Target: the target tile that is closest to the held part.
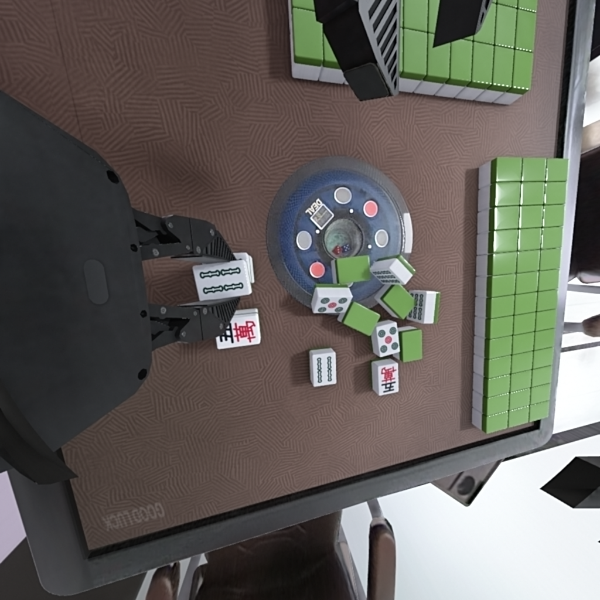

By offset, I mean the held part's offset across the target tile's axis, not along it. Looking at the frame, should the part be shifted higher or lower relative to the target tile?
Higher
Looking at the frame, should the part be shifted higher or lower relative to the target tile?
Higher
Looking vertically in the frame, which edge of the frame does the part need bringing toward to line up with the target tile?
The top edge
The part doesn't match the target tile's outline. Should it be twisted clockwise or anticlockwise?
clockwise
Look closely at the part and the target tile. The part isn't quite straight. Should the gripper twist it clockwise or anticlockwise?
clockwise
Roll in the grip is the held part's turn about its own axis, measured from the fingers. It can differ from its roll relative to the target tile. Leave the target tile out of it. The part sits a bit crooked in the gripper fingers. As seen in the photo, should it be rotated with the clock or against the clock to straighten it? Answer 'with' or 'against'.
with
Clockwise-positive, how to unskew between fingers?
+6°
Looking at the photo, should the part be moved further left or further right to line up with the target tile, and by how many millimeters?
Further left, 1.7 mm
